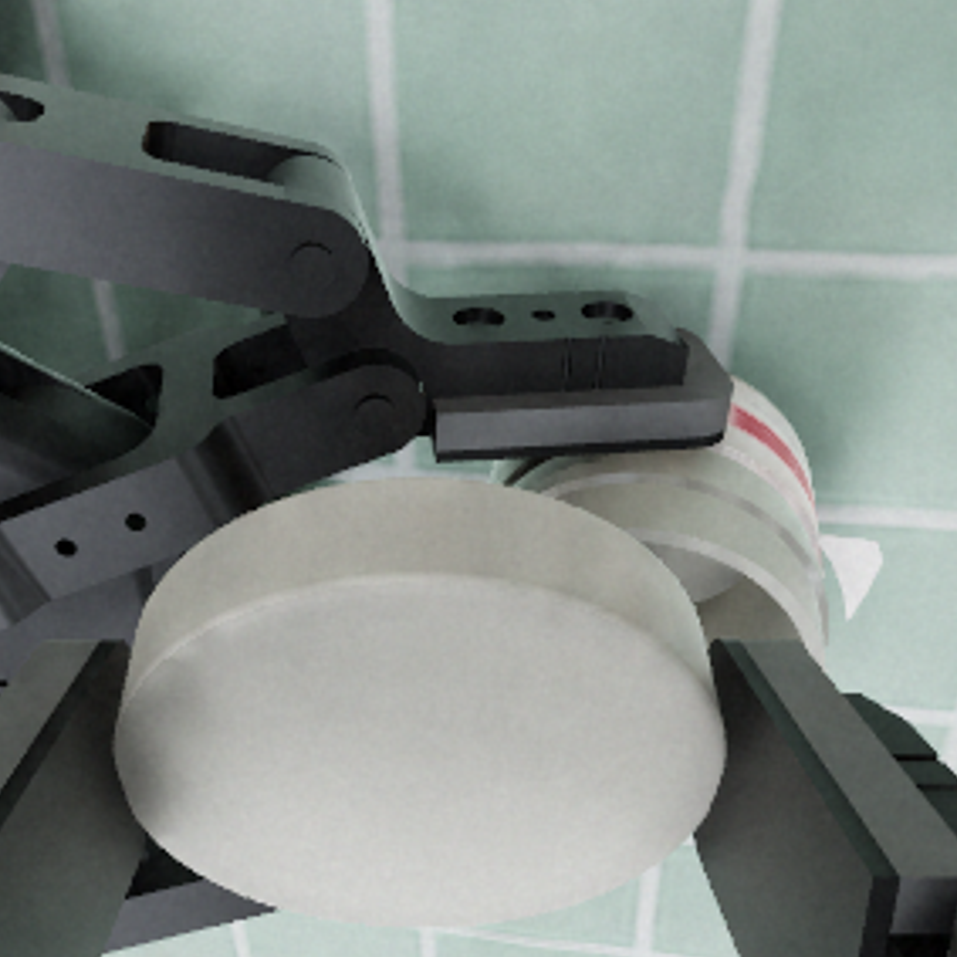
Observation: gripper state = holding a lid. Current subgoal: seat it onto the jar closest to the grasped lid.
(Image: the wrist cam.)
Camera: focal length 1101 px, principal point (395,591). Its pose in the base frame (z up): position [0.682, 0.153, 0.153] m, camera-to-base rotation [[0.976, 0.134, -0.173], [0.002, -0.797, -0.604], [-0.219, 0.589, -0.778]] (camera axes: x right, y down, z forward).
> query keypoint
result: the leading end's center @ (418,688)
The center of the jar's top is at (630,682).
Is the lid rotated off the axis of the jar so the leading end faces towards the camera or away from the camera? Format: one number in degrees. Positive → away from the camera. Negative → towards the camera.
-9
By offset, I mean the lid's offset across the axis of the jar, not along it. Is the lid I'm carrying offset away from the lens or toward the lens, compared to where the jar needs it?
It's offset toward the lens.
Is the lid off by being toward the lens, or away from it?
Toward the lens, 21 mm.
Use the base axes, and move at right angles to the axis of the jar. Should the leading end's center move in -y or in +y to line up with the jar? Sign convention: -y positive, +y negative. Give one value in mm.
22
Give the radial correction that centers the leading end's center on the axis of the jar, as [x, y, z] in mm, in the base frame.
[21.1, -21.7, 0.0]
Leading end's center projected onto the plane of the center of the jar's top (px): (471,515)
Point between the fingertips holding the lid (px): (417,751)
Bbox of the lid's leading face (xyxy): [135, 473, 704, 835]
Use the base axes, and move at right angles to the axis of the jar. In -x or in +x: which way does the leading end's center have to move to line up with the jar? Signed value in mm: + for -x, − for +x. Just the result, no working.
-21
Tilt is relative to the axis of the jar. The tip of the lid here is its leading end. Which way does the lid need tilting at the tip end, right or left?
Right
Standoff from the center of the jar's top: 31 mm
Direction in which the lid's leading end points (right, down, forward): [0.01, -0.73, 0.69]
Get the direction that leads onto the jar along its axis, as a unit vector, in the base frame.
[0.00, 0.00, -1.00]
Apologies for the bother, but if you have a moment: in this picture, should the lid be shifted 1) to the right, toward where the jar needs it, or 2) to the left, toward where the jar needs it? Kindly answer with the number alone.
1
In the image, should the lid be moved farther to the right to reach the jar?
Yes
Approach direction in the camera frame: [0.22, -0.59, 0.78]
